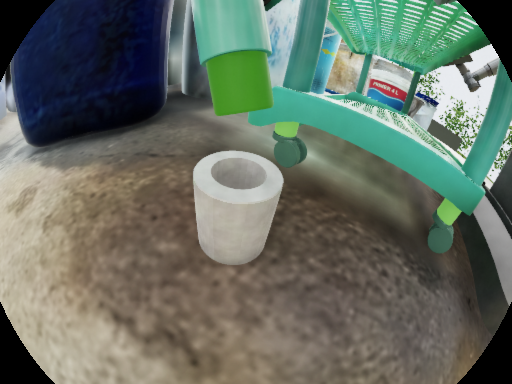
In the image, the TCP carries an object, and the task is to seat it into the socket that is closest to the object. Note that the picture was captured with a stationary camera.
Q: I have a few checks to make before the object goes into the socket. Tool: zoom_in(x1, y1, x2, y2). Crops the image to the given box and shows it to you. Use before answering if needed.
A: zoom_in(100, 0, 410, 310)
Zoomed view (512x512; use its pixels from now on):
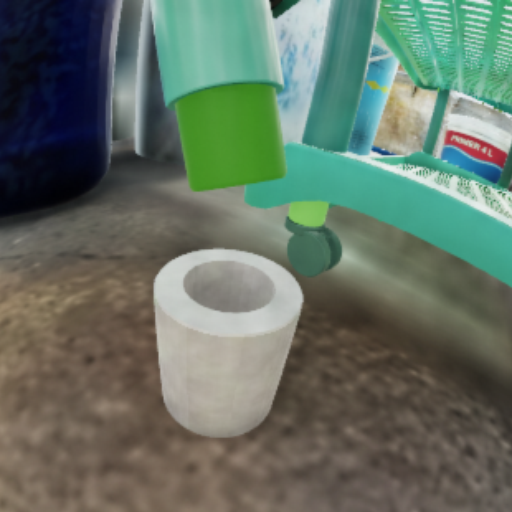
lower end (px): (238, 182)
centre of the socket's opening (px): (229, 283)
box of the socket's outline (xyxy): [182, 260, 275, 313]
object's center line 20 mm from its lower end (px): (223, 88)
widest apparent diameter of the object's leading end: 99 px
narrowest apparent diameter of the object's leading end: 6 px
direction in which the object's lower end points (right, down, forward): [0.14, 0.87, 0.47]
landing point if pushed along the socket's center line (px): (225, 295)

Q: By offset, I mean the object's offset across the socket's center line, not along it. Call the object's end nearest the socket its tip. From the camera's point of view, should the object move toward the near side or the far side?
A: Toward the far side.

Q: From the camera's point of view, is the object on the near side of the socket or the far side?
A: The near side.

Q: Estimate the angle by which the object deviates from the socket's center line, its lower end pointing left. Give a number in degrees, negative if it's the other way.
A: -16.4

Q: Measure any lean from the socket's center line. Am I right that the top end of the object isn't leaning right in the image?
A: Yes

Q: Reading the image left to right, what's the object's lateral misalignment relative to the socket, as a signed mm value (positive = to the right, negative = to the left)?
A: -1 mm

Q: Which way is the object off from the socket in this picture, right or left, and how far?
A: Left, 1 mm

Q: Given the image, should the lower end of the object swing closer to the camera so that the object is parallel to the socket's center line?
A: no

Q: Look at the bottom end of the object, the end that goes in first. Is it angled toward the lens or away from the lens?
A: toward
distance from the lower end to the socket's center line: 6 mm
